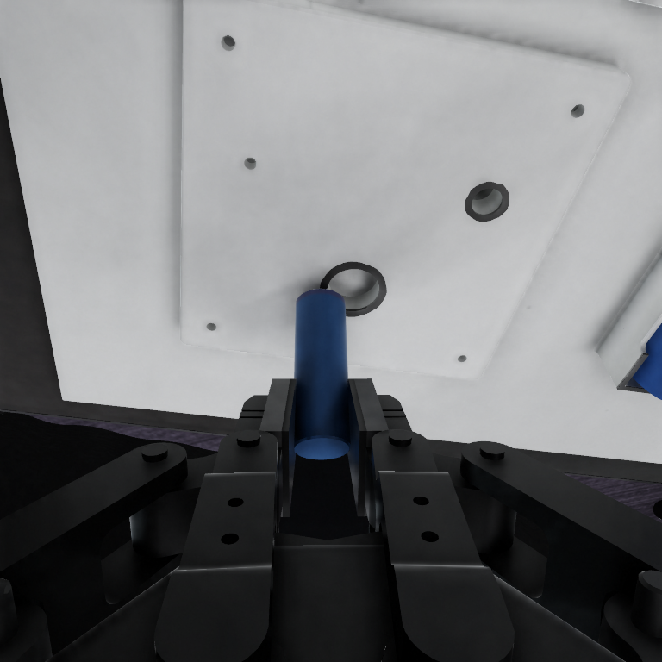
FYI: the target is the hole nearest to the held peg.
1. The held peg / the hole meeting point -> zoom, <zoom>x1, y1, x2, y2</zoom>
<zoom>170, 240, 480, 550</zoom>
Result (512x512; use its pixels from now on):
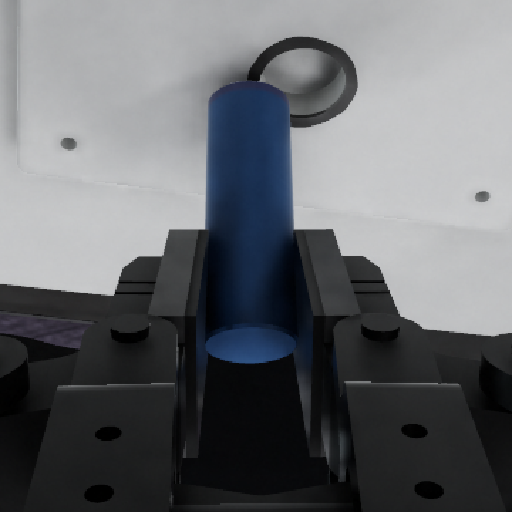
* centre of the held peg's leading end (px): (248, 104)
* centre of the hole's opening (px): (302, 84)
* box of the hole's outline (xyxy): [259, 48, 345, 117]
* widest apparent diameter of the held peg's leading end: 82 px
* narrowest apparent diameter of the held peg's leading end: 49 px
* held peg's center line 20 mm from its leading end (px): (249, 191)
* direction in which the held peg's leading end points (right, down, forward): [-0.02, -0.83, 0.56]
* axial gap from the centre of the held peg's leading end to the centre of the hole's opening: 4.0 mm
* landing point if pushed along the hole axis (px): (248, 92)
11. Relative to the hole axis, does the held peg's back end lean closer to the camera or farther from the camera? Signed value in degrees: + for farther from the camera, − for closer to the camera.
15
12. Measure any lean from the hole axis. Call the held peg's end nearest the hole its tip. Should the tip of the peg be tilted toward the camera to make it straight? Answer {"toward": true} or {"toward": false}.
{"toward": false}
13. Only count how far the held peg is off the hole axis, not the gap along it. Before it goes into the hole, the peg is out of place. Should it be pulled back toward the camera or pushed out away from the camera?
Pulled back
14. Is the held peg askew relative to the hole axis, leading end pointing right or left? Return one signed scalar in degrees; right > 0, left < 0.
0
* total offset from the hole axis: 10.9 mm
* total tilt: 15 degrees
